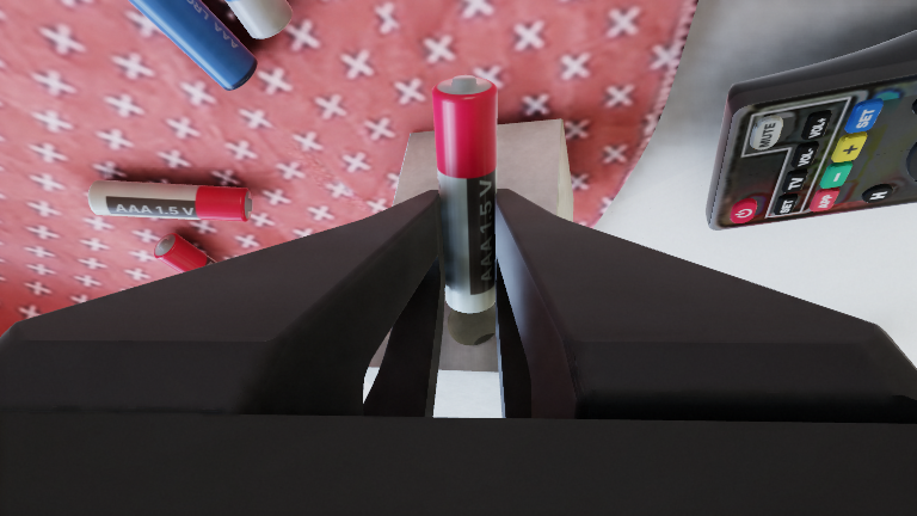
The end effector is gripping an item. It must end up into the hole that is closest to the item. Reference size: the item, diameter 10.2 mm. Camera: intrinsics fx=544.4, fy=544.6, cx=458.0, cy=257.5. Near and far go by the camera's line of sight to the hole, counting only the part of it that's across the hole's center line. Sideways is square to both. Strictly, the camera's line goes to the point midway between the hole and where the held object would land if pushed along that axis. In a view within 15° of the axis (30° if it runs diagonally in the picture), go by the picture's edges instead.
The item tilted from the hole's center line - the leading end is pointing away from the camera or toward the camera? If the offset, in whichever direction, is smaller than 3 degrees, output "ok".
toward

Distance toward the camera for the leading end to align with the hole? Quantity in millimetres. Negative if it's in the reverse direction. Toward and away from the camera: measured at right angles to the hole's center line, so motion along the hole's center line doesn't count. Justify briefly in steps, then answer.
Leading end at x=471, y=298, hole at x=473, y=320
Gap along the axis ≈ 4.5 mm
Pushed straight in, it lands at x=476, y=308
Its miss has a component of 9.0 px away from the camera
Scale that way ≈ 4.19 px/mm
Offset = 9.0 / 4.19 = 2.1 mm
Final answer: 2.1

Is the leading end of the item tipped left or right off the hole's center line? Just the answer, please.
left
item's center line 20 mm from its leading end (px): x=468, y=213
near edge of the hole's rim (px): x=484, y=342
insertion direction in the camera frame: [0.26, 0.53, 0.81]
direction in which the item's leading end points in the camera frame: [0.04, 0.82, 0.58]
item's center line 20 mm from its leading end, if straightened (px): x=443, y=244
